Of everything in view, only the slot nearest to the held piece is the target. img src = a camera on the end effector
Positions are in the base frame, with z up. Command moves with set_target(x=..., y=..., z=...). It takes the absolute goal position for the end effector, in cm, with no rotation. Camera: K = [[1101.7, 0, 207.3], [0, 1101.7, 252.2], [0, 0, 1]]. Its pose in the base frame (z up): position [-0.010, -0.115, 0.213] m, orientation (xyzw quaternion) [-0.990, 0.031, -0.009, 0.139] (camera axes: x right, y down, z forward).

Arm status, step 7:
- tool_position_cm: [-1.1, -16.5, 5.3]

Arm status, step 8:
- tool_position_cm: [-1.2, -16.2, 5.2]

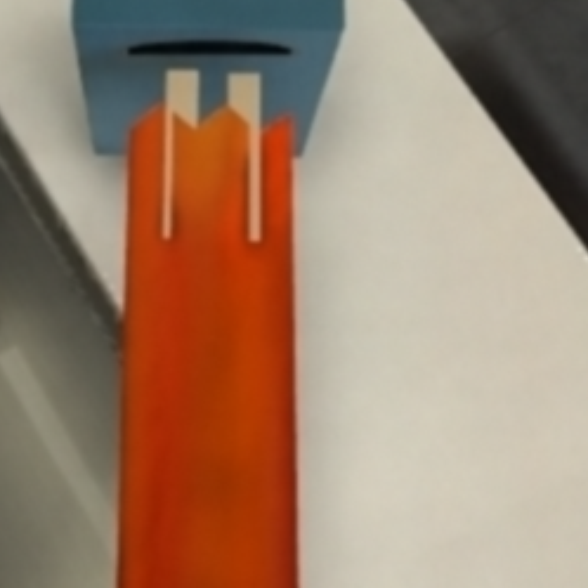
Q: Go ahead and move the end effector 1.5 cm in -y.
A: set_target(x=-1.2, y=-17.7, z=5.2)
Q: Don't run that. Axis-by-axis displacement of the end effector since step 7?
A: [-0.1, 0.3, -0.1]
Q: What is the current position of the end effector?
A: [-1.2, -16.2, 5.2]
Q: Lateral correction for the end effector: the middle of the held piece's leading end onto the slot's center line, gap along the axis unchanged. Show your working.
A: Now at [-1.2, -16.2, 5.2]
Move by [-0.1, 0.0, -0.2]
x: -1.2 - 0.1 = -1.3
y: -16.2 + 0.0 = -16.2
z: 5.2 - 0.2 = 5.0
Answer: set_target(x=-1.3, y=-16.2, z=5.0)
